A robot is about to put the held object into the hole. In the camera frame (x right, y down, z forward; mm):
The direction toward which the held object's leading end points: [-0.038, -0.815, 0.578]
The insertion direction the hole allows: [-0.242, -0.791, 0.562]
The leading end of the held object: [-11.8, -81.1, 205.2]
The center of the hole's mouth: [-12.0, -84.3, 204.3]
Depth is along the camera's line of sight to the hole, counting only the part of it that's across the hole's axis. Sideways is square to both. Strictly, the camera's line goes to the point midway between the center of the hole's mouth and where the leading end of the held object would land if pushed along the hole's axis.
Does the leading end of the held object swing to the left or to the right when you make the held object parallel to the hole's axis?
Left
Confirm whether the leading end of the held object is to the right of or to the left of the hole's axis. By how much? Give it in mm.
Left, 1.1 mm
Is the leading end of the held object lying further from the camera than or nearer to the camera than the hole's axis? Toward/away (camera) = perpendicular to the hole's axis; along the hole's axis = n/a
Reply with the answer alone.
Further
